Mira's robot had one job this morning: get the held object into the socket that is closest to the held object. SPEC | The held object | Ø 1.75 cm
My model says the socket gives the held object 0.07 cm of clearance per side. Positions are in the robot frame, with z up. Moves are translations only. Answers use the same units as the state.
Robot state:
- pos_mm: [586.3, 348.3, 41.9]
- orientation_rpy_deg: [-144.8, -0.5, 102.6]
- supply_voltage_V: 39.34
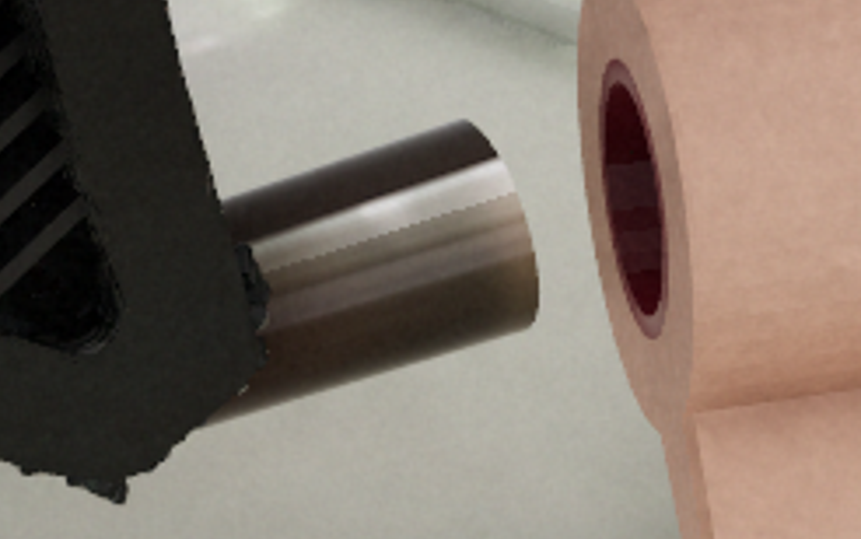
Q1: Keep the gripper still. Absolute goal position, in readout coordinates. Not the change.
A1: [586.3, 348.3, 41.9]
